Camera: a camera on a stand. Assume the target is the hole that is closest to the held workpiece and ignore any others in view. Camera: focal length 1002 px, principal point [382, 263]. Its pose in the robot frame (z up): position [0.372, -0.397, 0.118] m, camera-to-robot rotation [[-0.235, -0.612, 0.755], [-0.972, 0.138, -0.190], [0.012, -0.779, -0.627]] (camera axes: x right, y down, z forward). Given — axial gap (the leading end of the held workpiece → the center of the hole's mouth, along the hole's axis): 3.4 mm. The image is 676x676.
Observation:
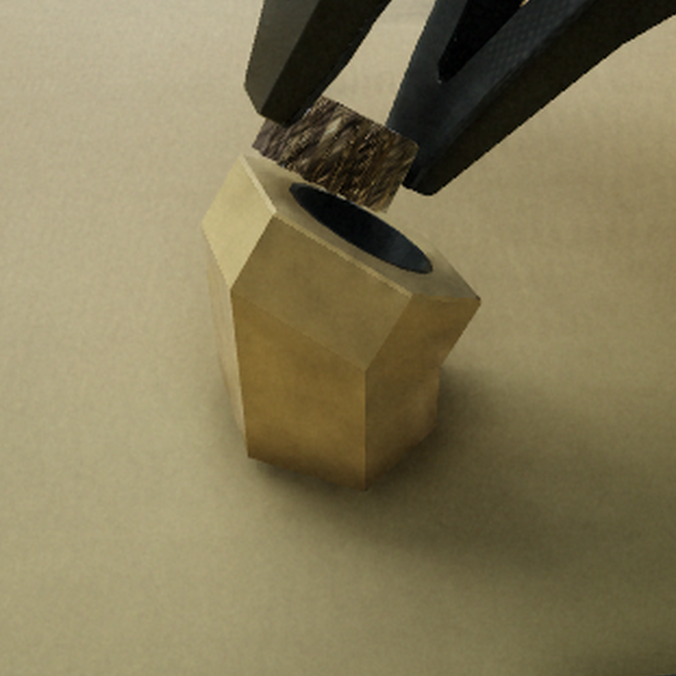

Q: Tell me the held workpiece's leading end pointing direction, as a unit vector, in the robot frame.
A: [-0.33, 0.54, -0.77]
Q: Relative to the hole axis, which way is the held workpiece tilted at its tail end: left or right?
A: left
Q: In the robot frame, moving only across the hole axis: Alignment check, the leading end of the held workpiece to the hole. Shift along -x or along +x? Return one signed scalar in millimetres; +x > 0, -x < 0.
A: -1.4
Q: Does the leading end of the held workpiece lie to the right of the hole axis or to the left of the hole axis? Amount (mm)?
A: left, 8.7 mm
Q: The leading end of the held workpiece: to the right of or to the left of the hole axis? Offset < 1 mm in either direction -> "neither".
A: left
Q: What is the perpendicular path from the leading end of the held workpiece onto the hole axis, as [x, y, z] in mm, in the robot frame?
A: [-1.4, -7.6, -4.9]
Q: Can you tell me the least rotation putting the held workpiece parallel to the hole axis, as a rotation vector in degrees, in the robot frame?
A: [0, -6, -4]
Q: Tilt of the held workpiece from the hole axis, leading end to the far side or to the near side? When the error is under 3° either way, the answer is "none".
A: near side
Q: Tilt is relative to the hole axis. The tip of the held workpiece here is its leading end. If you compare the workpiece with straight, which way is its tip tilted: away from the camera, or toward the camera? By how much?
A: Toward the camera, 7 degrees
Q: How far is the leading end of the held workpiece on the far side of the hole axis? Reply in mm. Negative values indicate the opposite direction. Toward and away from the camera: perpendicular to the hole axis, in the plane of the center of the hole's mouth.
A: -3.0
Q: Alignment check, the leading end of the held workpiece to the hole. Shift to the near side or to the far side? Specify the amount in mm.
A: far side, 3.0 mm
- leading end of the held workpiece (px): [319, 179]
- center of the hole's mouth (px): [362, 227]
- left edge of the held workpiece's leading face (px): [252, 145]
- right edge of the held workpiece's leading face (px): [385, 213]
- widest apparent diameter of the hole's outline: 149 px
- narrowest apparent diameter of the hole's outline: 33 px
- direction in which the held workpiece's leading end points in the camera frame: [-0.45, 0.88, 0.13]
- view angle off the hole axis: 77°
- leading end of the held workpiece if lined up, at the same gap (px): [374, 207]
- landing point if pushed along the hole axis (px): [307, 200]
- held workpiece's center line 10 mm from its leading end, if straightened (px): [354, 118]
